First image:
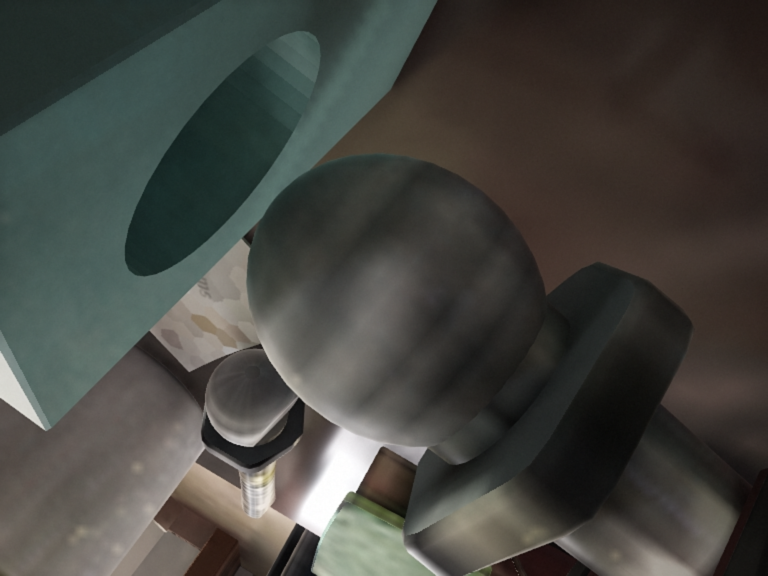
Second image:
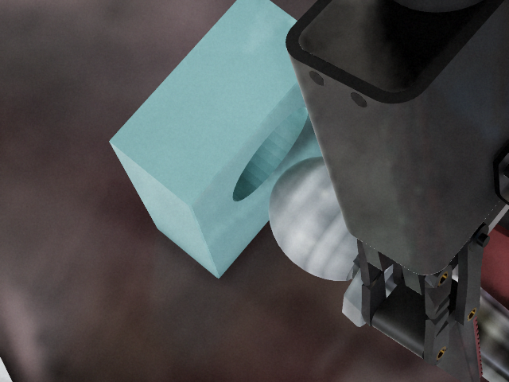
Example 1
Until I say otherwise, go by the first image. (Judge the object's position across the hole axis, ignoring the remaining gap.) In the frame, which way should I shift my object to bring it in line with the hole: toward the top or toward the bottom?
top
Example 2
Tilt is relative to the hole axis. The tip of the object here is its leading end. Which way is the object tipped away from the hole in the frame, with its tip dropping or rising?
rising
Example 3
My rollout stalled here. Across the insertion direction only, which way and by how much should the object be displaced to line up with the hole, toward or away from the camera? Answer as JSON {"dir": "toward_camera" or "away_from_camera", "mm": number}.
{"dir": "toward_camera", "mm": 5.4}
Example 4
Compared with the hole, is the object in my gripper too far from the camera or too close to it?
It's too far from the camera.
